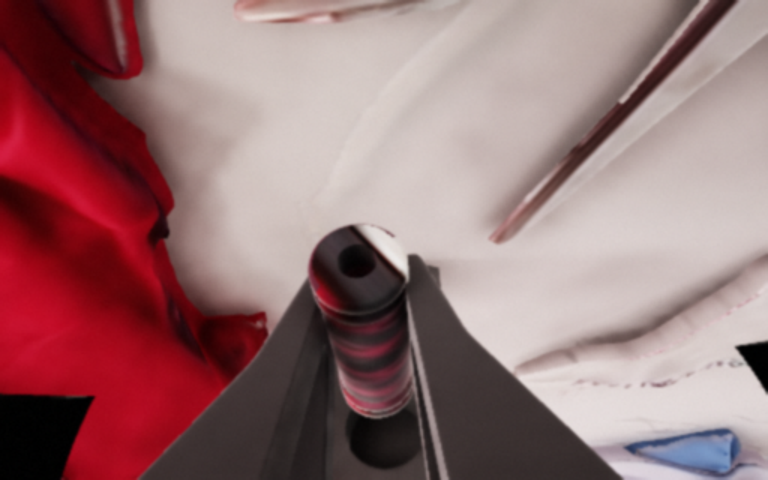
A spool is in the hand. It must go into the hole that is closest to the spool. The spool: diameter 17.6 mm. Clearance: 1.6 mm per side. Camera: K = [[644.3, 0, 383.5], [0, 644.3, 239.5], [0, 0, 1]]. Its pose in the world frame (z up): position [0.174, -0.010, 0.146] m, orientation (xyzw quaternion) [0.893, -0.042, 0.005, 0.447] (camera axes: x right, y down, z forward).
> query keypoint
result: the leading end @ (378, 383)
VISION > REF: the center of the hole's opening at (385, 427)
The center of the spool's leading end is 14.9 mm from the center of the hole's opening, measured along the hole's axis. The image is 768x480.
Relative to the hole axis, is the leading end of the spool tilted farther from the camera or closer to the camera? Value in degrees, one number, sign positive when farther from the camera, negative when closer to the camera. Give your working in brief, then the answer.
If it were straight, the spool would be seen about 25° from end-on
It's seen about 23° from end-on
Its tail end leans 25 - 23 = 2° closer to the camera, so its leading end points farther from the camera
=> 2
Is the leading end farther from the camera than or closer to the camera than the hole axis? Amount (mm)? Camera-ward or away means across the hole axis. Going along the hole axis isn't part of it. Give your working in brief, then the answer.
Leading end at (378, 383), hole at (385, 427)
Gap along the axis ≈ 14.9 mm
Pushed straight in, it lands at (382, 407)
Its miss has a component of 20.5 px farther from the camera
Scale that way ≈ 3.73 px/mm
Offset = 20.5 / 3.73 = 5.5 mm
=> 5.5 mm farther
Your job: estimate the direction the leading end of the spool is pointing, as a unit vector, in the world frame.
[-0.01, -1.00, -0.03]
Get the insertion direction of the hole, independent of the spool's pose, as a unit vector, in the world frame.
[0.00, -1.00, 0.00]
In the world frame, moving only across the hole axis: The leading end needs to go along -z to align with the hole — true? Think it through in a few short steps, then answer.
Move right ≈ -0.2 mm, along [0.99, 0.00, -0.13]
Move farther from the camera ≈ -5.5 mm, along [-0.13, 0.00, -0.99]
z: -0.2 × -0.13 + -5.5 × -0.99 = 5.5 mm
=> No
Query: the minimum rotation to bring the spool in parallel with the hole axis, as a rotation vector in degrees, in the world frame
[-2, 0, 0]
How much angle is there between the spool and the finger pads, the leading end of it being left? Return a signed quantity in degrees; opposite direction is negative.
0
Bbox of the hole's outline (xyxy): [345, 389, 426, 468]
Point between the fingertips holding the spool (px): (366, 284)
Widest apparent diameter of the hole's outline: 82 px
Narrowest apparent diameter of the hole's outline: 78 px
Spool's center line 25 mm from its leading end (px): (370, 337)
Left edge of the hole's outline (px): (345, 435)
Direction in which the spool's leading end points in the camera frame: [0.06, 0.57, 0.82]
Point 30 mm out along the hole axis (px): (376, 377)
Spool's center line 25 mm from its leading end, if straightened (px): (368, 334)
